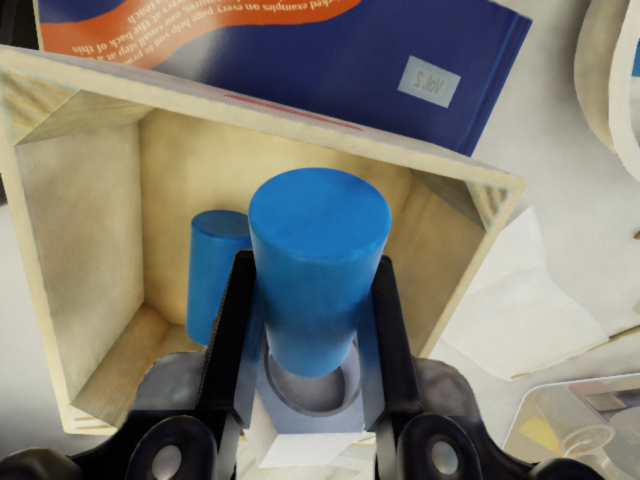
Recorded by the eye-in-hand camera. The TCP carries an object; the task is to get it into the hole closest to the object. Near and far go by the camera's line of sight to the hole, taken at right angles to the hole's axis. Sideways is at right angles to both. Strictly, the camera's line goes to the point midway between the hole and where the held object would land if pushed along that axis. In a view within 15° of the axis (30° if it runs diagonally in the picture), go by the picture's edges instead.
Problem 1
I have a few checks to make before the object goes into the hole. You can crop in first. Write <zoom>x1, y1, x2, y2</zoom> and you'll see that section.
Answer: <zoom>190, 150, 520, 480</zoom>
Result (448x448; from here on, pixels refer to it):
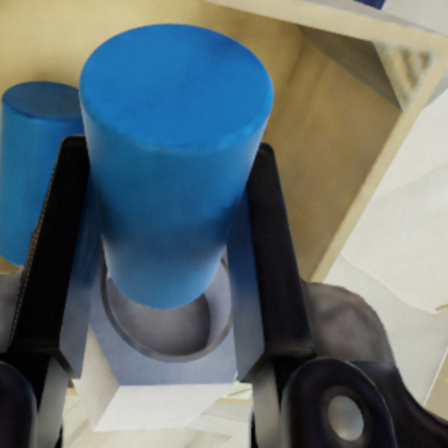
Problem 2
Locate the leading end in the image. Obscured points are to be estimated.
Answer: (162, 251)
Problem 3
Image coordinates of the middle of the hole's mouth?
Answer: (170, 284)
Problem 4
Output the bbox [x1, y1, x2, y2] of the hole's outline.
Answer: [106, 228, 231, 356]
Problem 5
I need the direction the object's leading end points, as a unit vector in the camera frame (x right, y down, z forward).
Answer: [-0.06, 0.69, 0.72]
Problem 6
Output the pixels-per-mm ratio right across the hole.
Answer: 3.8
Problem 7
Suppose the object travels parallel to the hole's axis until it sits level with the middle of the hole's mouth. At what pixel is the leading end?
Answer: (156, 265)
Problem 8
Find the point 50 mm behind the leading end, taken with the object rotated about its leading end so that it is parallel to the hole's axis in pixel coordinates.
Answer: (229, 110)
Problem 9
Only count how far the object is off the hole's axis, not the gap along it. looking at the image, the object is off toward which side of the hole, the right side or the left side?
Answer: the left side
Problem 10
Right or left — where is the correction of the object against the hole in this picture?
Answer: Right
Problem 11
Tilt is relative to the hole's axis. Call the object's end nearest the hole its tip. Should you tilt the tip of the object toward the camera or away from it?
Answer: toward
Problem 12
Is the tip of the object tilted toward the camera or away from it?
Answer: away
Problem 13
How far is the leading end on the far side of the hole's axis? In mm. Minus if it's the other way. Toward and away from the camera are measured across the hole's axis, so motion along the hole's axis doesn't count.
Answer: 2.6
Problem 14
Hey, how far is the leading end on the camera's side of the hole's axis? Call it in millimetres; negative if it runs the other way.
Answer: -2.6
